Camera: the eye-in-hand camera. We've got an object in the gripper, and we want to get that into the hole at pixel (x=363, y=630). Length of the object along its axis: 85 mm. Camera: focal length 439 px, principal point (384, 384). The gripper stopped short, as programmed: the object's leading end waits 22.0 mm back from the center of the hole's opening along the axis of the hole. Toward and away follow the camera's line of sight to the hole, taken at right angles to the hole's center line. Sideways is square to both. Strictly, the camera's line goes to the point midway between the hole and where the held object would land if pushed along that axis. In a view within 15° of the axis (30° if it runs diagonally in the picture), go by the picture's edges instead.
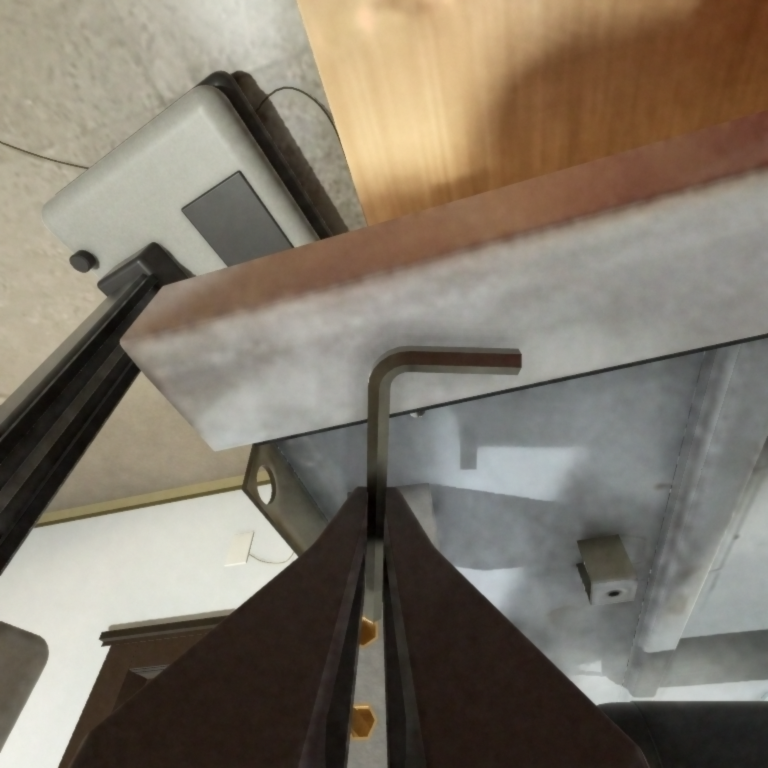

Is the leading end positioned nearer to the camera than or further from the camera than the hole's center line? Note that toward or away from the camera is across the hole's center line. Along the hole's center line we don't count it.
Nearer
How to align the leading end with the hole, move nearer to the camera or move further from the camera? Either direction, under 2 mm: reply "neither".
Further
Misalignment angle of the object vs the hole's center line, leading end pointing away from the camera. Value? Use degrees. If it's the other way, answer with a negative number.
-5
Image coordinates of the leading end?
(373, 614)
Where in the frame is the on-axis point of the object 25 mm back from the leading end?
(376, 554)
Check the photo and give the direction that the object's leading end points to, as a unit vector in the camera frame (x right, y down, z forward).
[-0.04, 0.88, 0.47]
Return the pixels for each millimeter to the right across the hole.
3.2
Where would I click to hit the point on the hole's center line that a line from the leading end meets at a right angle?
(348, 601)
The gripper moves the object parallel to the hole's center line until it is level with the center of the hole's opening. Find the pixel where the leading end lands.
(386, 643)
